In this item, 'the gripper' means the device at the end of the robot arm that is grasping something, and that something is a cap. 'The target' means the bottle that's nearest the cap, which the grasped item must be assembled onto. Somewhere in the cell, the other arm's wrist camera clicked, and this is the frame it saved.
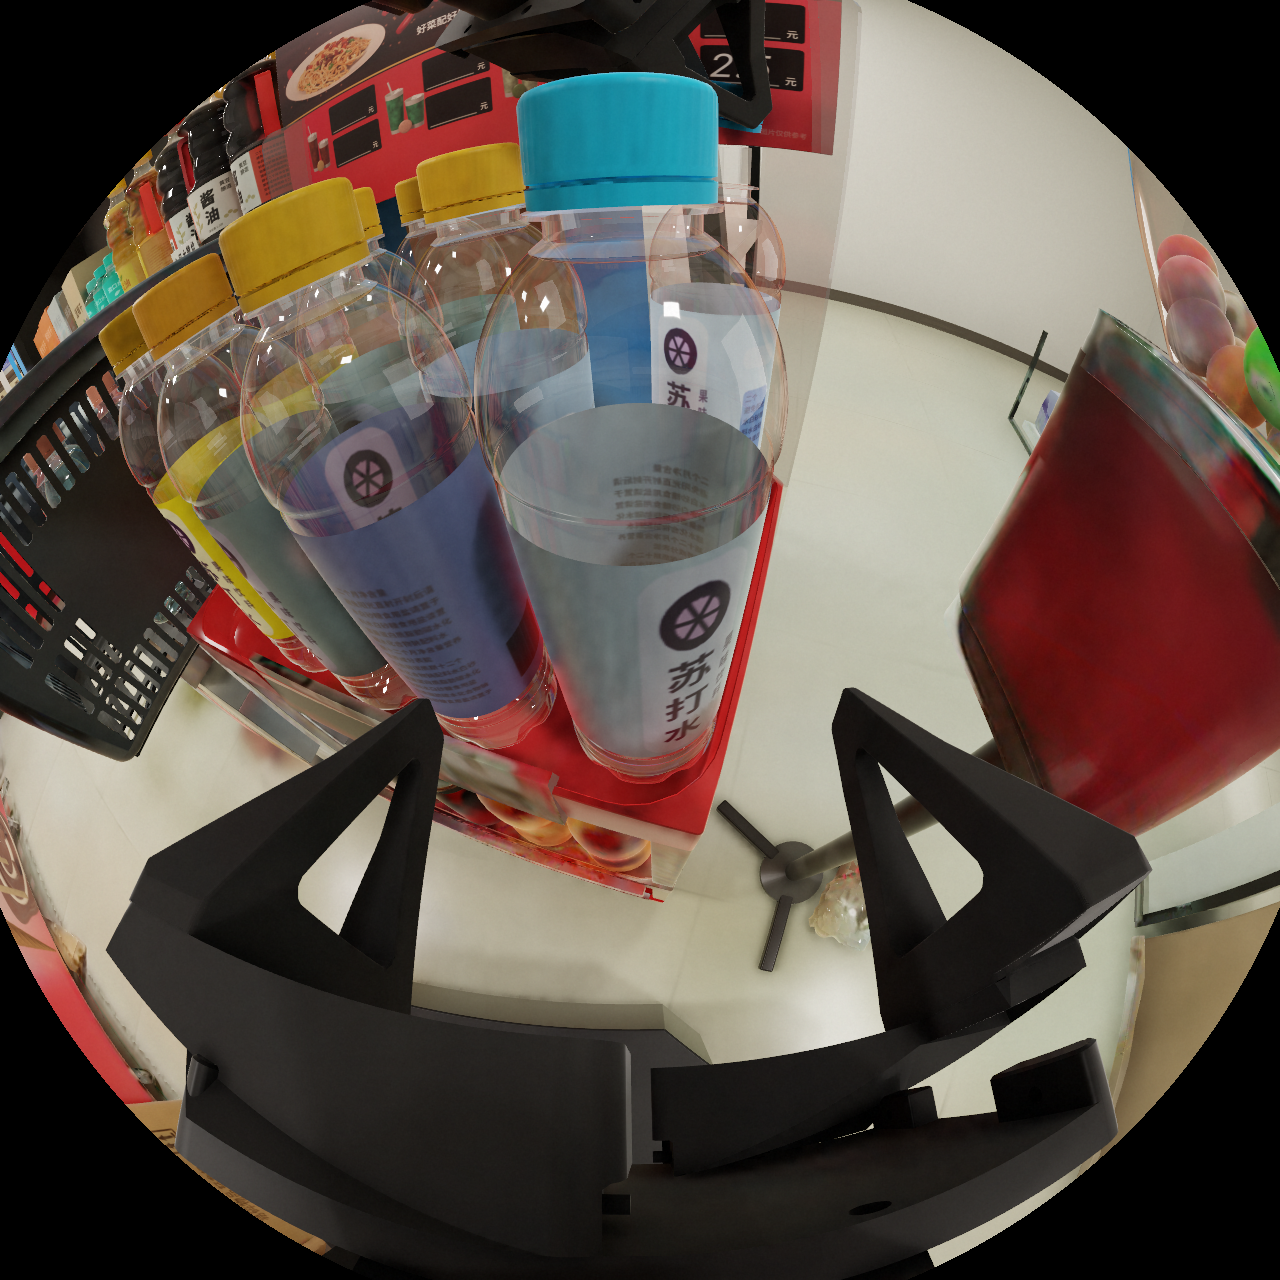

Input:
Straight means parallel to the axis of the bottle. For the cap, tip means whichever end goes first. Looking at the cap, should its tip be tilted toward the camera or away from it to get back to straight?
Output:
toward
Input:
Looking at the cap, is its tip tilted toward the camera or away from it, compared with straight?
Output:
away
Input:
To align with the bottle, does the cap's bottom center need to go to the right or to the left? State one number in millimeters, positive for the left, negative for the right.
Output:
1.0
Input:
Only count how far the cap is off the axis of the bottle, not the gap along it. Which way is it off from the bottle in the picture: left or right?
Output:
Right
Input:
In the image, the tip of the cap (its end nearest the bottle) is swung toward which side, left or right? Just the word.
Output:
left
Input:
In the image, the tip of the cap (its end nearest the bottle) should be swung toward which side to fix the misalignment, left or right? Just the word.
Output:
right
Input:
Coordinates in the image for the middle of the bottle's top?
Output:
(721, 145)
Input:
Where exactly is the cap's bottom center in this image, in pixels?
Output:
(724, 125)
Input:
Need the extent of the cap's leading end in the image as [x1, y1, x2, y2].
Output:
[687, 118, 760, 133]
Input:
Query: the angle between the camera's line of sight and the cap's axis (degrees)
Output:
86 degrees
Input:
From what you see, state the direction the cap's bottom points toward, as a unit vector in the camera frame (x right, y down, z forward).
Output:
[-0.09, 0.38, 0.92]
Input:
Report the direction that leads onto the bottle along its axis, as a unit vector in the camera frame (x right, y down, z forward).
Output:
[0.03, 0.55, 0.83]
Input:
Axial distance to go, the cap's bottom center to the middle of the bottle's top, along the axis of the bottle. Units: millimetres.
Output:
10.6 mm
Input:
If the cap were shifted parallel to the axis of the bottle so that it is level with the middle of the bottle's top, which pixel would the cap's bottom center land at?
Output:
(723, 146)
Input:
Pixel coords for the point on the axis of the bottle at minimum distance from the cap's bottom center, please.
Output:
(721, 123)
